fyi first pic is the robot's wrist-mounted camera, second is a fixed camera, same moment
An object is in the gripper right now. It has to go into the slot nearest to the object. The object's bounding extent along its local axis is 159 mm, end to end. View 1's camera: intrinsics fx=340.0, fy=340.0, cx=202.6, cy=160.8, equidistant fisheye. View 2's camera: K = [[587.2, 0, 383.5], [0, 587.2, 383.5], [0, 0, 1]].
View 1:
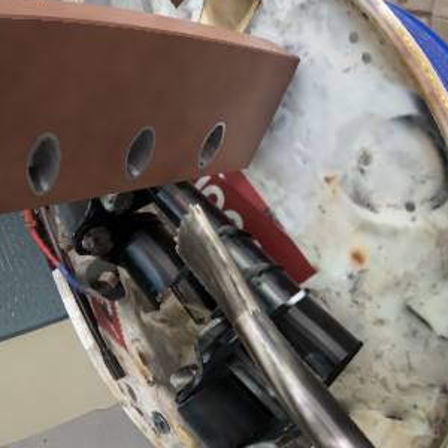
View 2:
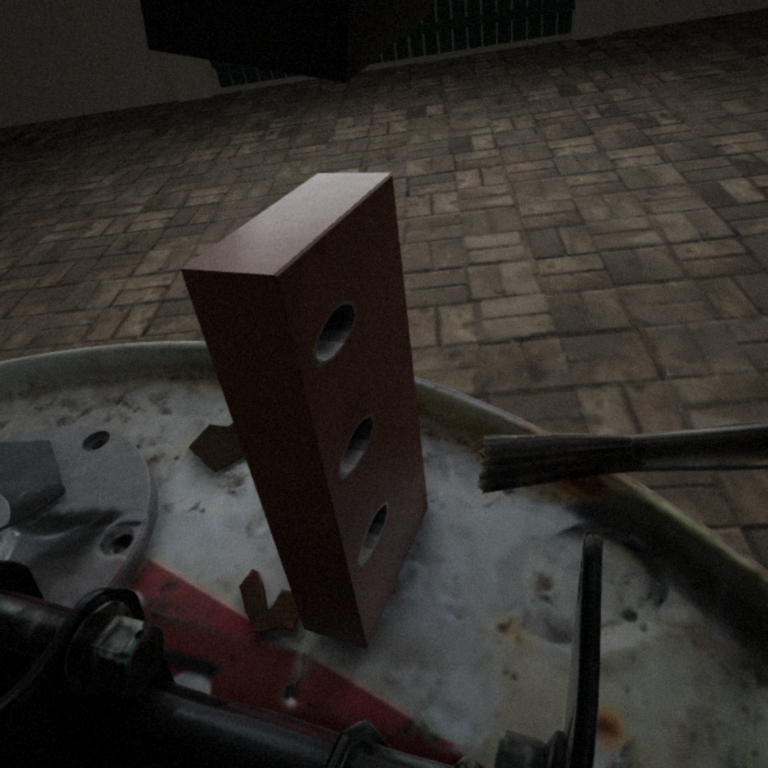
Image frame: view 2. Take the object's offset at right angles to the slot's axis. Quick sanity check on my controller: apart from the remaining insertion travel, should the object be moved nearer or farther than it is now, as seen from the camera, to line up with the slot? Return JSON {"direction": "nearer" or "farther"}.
{"direction": "farther"}
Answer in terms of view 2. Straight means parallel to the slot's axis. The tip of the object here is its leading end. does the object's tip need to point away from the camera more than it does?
no
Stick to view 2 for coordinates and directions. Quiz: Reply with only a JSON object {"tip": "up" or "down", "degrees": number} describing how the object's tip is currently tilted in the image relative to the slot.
{"tip": "down", "degrees": 12}
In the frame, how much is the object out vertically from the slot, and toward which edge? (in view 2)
0.7 mm, toward the top edge
